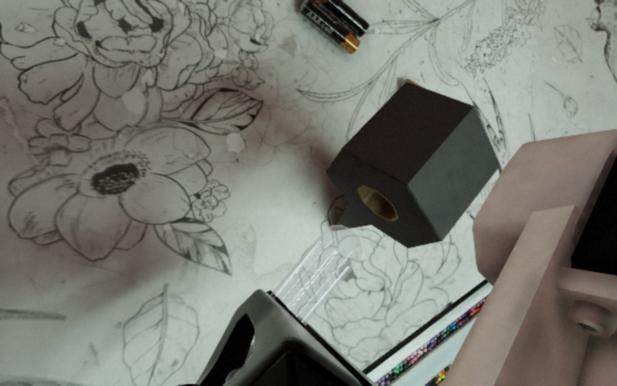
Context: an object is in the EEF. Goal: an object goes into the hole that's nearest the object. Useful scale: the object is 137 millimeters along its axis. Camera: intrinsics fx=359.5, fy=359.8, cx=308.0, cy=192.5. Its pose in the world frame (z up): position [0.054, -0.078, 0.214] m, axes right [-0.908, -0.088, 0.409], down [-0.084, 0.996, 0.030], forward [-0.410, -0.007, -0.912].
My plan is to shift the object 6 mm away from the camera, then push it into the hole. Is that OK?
No. Swing the object's back end 12° toward the camera, pivoting on its leading end. Then make that move, and guide it straight in.
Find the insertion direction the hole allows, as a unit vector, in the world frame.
[-0.66, -0.75, 0.00]
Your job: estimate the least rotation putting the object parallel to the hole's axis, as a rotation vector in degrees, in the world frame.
[8, -7, -6]
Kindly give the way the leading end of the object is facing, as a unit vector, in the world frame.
[-0.56, -0.81, 0.17]
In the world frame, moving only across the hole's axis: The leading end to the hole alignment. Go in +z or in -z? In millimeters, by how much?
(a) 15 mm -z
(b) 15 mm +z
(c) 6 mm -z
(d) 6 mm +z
c
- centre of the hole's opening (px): [377, 203]
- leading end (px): [352, 231]
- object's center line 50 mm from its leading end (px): [270, 328]
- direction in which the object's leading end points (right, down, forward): [0.65, -0.75, 0.08]
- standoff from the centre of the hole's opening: 19 mm
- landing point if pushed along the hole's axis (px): [381, 199]
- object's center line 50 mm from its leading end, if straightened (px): [266, 330]
